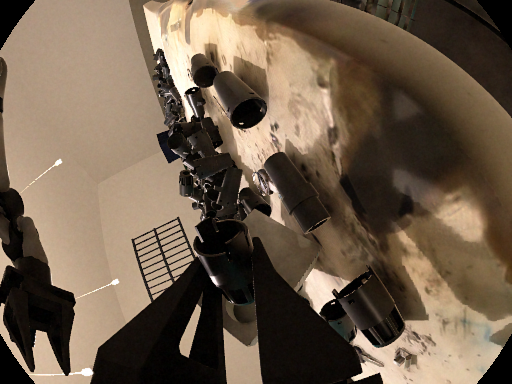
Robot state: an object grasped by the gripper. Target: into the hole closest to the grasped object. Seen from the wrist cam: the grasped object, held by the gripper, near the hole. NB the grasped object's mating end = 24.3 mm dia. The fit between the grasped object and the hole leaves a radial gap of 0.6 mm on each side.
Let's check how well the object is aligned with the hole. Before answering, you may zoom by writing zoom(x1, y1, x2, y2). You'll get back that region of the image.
zoom(200, 200, 340, 340)
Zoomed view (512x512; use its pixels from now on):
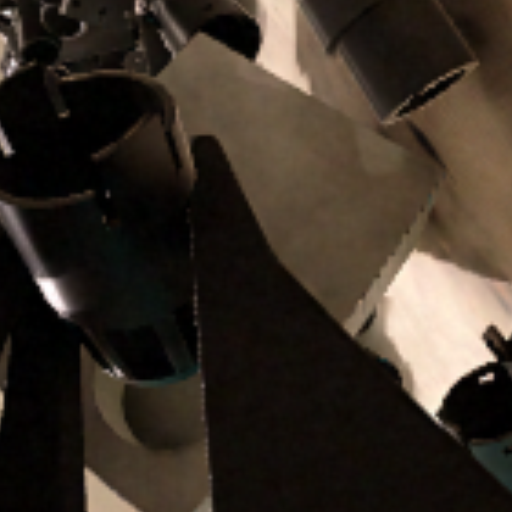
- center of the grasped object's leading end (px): (160, 327)
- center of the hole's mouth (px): (164, 382)
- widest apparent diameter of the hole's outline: 143 px
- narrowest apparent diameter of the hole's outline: 134 px
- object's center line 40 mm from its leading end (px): (67, 121)
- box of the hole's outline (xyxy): [93, 316, 235, 450]
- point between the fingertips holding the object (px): (128, 177)
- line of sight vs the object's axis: 39°
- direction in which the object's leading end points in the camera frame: [0.23, 0.87, 0.43]
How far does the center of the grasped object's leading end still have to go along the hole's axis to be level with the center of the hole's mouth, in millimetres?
Hard to tell from nearly end-on: roughly 13 to 28 mm. A look from the side would settle it.
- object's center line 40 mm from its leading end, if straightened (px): (100, 230)
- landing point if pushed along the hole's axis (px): (182, 361)
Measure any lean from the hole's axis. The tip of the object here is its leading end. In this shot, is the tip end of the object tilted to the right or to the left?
It's tilted to the right.
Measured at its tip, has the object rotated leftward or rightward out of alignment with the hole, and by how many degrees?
Rightward, 8°
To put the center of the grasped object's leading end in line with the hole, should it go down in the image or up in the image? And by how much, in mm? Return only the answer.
down, 3.9 mm
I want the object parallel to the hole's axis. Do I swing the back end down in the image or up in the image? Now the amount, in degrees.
down, 21°
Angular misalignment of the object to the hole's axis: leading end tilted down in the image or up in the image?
down
